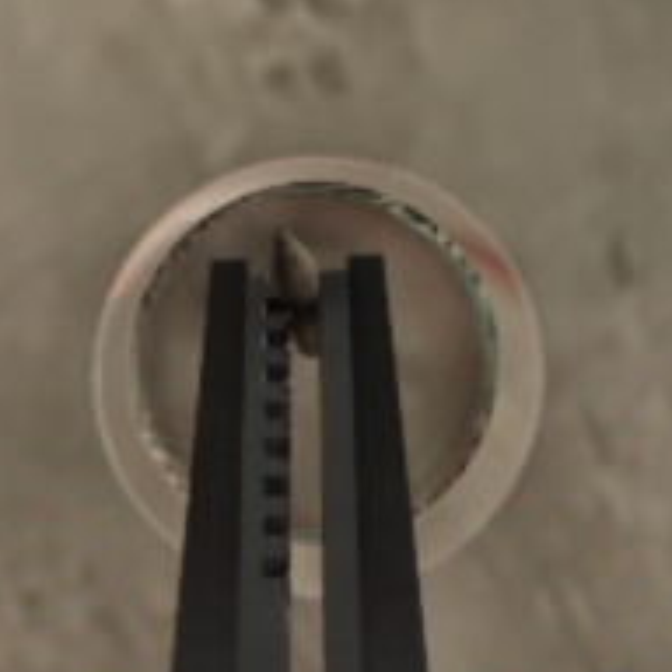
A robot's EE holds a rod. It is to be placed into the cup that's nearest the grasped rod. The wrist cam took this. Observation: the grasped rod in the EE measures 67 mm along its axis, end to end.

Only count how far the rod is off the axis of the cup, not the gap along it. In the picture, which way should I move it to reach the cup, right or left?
right
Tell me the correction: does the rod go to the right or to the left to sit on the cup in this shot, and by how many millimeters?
To the right, 0.8 millimeters
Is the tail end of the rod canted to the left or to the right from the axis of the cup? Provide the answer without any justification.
Left
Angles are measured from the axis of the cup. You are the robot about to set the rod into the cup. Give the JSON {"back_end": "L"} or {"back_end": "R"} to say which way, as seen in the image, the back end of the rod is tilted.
{"back_end": "L"}
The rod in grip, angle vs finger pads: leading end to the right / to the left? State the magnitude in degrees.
Right, 1 degree
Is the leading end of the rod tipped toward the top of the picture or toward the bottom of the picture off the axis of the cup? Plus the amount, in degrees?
Down, 10 degrees
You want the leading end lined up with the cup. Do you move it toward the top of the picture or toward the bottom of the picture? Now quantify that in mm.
Down, 4.9 mm
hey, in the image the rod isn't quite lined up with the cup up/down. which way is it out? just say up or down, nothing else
up
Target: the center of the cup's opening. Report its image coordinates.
(319, 378)
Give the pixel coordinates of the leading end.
(313, 342)
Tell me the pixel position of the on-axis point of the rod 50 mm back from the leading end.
(292, 269)
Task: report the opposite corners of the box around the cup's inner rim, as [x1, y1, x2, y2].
[101, 163, 535, 589]
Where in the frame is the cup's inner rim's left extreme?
(99, 377)
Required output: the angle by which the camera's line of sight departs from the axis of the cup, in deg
4 degrees
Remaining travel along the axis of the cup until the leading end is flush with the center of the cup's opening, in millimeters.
Hard to tell when looking along the axis: probably 0 to 16 mm. A side view would settle it.
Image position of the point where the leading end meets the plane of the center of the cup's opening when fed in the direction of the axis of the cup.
(313, 341)
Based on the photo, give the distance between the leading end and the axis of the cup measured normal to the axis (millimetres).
5.0 mm
